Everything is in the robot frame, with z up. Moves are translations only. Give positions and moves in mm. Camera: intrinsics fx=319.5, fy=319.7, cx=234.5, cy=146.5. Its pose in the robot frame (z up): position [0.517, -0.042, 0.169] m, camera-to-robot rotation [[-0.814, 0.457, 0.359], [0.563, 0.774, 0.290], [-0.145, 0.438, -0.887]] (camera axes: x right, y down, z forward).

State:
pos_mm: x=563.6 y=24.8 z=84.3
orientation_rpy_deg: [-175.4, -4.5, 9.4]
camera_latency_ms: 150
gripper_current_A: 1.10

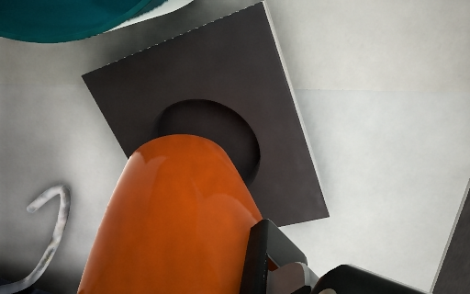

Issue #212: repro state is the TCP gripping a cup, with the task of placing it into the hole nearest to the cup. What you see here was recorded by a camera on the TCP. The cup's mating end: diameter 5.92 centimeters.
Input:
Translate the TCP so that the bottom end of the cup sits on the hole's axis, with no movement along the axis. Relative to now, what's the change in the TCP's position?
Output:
x=-9.9 y=1.8 z=0.0

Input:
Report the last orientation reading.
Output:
[-175.4, -4.5, 9.4]
